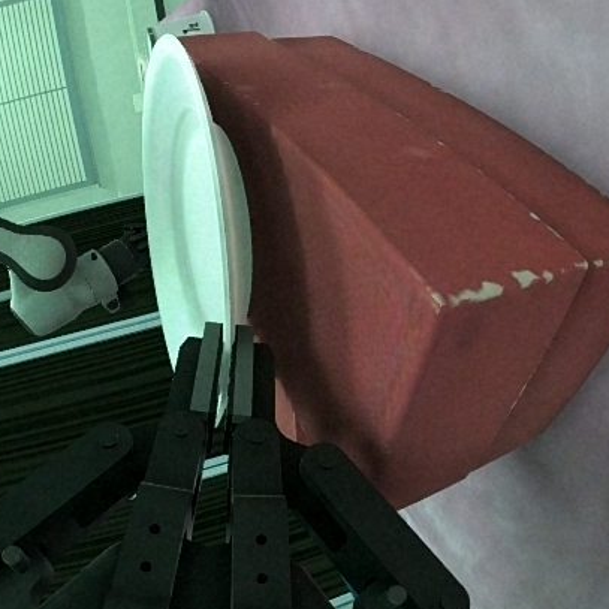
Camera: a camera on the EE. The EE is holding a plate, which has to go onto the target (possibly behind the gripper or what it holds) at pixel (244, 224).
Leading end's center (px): (216, 229)
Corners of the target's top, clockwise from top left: (170, 37), (447, 295), (350, 531), (189, 207)
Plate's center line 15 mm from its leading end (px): (184, 232)
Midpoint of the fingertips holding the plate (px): (226, 357)
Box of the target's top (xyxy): [170, 37, 447, 531]
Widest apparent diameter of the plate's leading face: 216 px
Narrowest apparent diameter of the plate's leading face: 57 px
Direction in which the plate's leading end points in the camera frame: [0.96, -0.14, 0.23]
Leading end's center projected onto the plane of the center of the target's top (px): (235, 225)

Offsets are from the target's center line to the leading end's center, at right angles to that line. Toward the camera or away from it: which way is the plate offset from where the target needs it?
Away

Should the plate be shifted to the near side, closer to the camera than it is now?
Yes

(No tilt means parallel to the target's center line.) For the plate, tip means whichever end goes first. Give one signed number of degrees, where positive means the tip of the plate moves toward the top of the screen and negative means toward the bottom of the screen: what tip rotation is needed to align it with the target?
7

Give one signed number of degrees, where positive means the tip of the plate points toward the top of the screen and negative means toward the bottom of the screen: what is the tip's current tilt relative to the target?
-7

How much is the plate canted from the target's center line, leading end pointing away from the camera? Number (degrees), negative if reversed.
3
